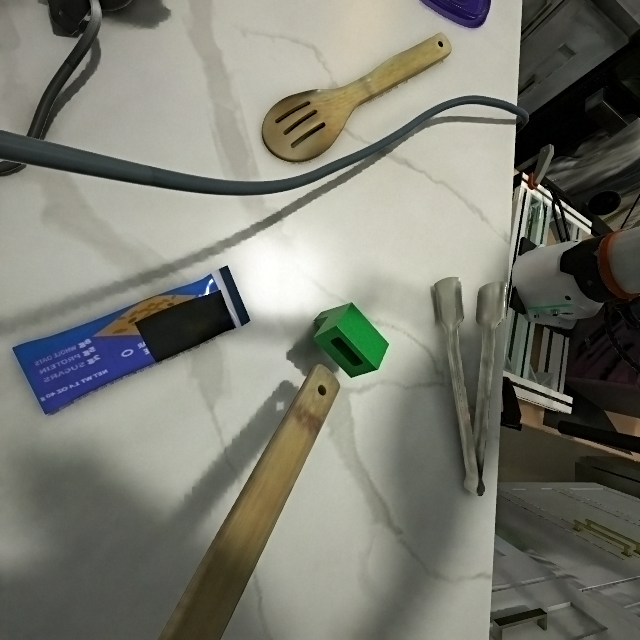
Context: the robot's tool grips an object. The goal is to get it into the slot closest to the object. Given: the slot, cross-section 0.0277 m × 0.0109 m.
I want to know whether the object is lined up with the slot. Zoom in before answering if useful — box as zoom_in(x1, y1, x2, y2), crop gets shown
zoom_in(200, 300, 430, 530)
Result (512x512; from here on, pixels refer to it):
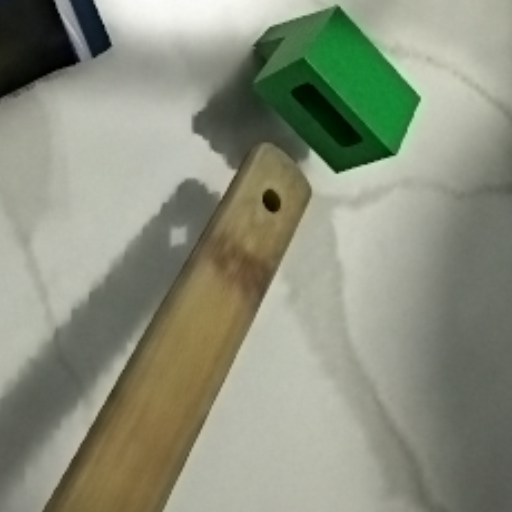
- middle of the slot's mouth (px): (326, 116)
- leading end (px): (284, 161)
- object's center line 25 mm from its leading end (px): (255, 217)
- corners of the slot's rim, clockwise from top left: (287, 91), (309, 80), (365, 141), (342, 148)
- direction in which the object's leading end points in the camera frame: [0.38, -0.55, 0.74]
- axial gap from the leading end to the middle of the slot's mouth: 11 mm
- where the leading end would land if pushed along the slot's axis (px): (298, 139)
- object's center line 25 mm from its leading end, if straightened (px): (250, 220)
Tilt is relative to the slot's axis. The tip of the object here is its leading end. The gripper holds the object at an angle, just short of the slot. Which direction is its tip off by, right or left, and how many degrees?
Left, 2 degrees
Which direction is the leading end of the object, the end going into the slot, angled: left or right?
left
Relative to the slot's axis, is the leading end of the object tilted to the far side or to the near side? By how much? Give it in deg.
6 deg to the far side
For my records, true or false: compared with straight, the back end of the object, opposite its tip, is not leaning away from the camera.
True
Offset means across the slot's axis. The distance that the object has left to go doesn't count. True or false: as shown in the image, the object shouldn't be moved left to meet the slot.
True
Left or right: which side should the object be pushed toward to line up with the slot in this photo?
right
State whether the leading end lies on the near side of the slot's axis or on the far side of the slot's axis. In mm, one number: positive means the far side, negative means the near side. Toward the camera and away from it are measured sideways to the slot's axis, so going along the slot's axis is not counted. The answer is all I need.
19
